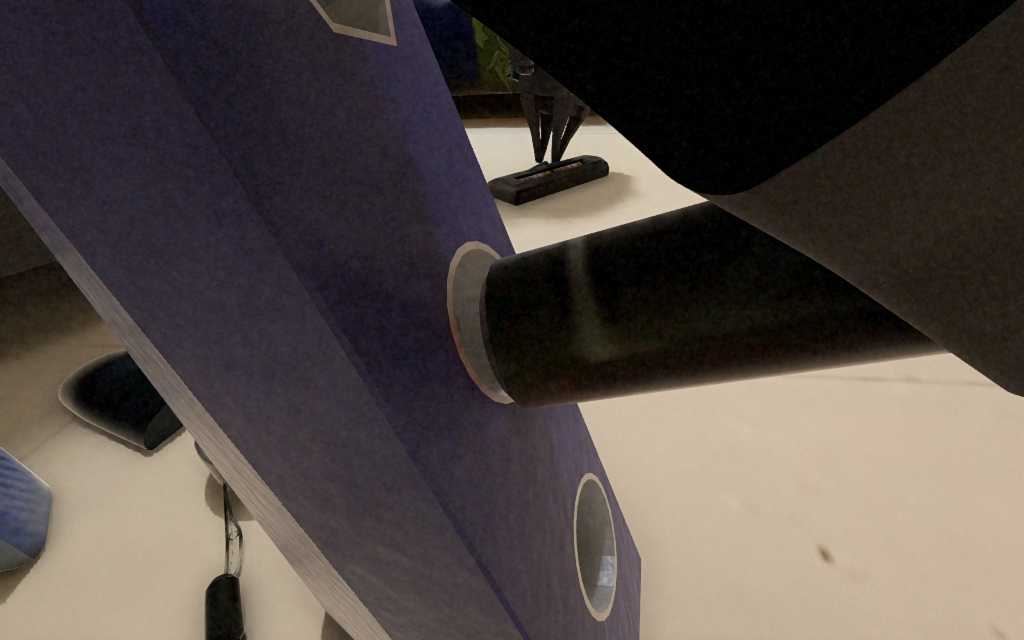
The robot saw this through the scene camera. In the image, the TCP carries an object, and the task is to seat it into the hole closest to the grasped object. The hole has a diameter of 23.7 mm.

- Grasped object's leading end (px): [507, 334]
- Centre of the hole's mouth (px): [496, 320]
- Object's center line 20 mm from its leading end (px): [644, 306]
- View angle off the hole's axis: 62°
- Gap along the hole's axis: 3 mm
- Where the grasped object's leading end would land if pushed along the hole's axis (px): [491, 338]
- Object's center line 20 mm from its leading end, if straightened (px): [642, 303]
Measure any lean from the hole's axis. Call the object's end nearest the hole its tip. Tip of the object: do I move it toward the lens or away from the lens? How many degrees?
Away from the lens, 6°
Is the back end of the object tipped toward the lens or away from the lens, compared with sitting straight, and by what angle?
Away from the lens, 6°
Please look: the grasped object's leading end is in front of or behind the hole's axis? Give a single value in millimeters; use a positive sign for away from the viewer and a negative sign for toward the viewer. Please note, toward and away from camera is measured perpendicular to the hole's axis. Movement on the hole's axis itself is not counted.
-3
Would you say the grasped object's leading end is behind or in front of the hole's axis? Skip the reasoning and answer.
In front
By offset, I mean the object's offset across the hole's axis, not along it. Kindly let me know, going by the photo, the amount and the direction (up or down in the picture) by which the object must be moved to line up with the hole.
Up, 3 mm
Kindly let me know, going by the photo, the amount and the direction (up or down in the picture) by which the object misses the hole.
Down, 3 mm
